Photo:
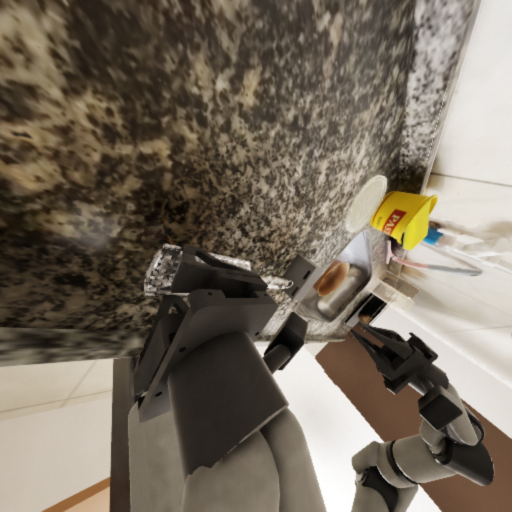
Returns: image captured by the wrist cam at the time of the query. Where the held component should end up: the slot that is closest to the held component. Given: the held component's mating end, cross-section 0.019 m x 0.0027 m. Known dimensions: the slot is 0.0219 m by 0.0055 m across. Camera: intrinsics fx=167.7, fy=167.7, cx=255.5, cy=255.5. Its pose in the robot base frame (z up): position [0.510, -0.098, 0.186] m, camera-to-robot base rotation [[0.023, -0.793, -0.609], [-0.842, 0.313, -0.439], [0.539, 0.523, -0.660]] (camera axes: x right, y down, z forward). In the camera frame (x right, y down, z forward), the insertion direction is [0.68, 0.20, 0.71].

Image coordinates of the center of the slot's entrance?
[295, 291]

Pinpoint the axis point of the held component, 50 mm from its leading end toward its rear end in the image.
[276, 282]

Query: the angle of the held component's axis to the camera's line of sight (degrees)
33.4°

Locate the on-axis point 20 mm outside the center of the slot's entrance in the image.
[289, 290]

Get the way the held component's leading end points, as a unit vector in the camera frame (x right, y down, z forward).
[0.71, 0.18, 0.68]

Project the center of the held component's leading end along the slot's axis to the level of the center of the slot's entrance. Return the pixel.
[295, 285]

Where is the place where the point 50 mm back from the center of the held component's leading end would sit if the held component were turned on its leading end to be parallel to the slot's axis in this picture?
[277, 282]

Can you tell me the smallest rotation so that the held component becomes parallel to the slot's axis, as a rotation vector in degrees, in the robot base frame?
[1, -1, -2]

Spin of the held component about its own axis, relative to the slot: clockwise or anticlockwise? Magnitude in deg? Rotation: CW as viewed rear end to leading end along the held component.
Unclear from this view: somewhere between 15.0° clockwise and 12.0° anticlockwise. I'd look again from closer, or from another side.

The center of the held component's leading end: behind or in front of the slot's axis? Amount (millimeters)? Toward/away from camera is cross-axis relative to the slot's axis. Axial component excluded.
Unclear from this view: probably between 5.0 mm in front and 5.0 mm behind. A closer look or another angle would help.

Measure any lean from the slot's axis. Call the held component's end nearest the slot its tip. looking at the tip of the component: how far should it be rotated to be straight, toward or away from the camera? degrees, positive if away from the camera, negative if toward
+2.5°

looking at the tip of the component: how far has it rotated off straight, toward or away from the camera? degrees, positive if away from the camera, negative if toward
-2.5°

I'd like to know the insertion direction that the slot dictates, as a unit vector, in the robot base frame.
[-0.57, -0.82, 0.00]
